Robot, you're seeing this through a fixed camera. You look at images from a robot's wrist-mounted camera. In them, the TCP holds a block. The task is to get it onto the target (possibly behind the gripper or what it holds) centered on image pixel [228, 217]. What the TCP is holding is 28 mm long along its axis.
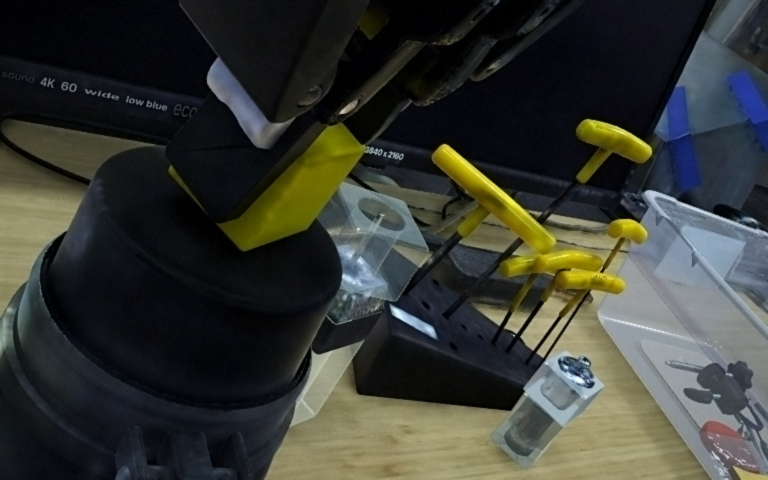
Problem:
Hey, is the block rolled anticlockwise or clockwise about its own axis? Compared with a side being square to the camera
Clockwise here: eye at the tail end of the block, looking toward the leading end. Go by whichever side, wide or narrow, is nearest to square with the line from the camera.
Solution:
Clockwise
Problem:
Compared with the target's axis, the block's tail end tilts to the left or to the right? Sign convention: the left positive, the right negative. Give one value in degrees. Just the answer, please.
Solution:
-7
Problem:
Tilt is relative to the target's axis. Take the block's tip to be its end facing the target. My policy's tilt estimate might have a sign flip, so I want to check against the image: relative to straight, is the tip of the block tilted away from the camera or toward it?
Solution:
The tip is tilted away from the camera.
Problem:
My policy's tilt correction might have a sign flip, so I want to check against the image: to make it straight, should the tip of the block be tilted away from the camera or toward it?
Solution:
The tip should be tilted toward the camera.
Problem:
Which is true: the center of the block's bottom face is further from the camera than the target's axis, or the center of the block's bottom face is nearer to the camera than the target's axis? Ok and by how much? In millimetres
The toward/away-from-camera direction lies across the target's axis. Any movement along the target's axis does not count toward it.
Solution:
0 mm
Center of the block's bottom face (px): (239, 202)
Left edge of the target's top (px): (108, 158)
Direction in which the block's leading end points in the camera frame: [-0.57, 0.67, 0.48]
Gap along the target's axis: 5 mm
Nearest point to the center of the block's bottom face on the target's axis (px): (236, 201)
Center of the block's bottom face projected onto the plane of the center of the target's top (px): (231, 218)
